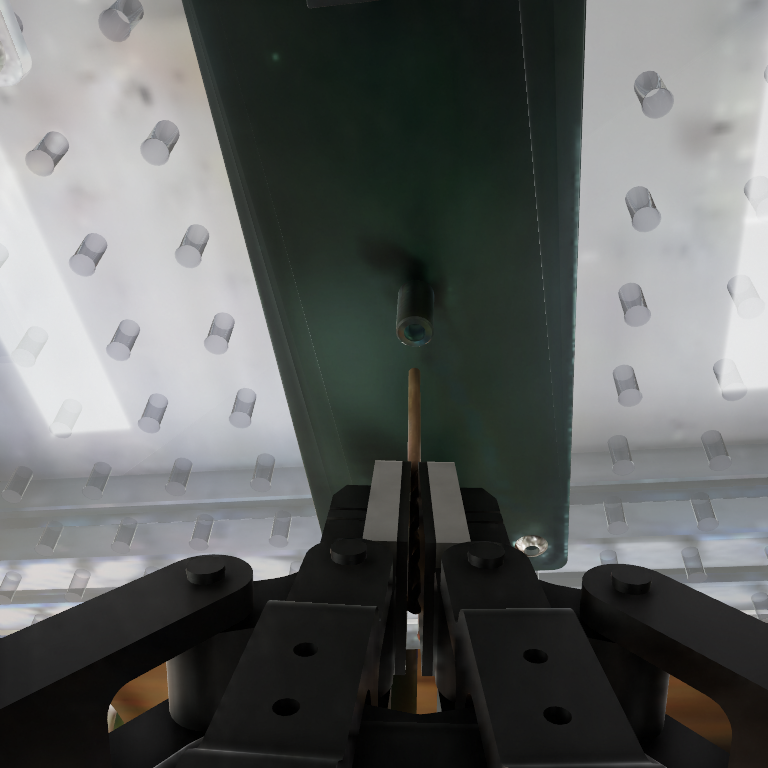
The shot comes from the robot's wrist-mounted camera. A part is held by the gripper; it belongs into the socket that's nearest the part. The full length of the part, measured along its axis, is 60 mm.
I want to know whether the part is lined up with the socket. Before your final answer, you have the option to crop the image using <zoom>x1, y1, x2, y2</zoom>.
<zoom>320, 290, 500, 470</zoom>
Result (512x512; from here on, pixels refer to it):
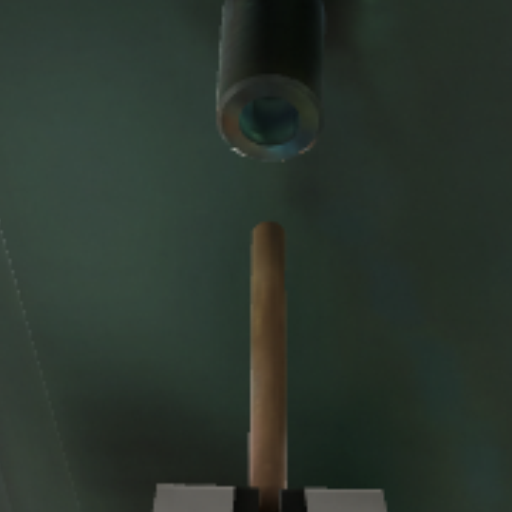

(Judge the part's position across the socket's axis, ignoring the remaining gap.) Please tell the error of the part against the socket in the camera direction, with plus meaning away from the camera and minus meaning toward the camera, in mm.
+8.1 mm

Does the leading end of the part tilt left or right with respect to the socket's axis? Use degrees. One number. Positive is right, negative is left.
-1
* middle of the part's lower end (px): [268, 232]
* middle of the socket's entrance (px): [269, 121]
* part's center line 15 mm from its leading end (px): [268, 368]
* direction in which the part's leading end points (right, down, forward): [0.03, -0.65, 0.76]
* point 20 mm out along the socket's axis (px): [263, 300]
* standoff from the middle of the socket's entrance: 2.9 mm
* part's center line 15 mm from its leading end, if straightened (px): [264, 368]
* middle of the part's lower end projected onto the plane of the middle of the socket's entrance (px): [269, 208]
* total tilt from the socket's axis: 1°
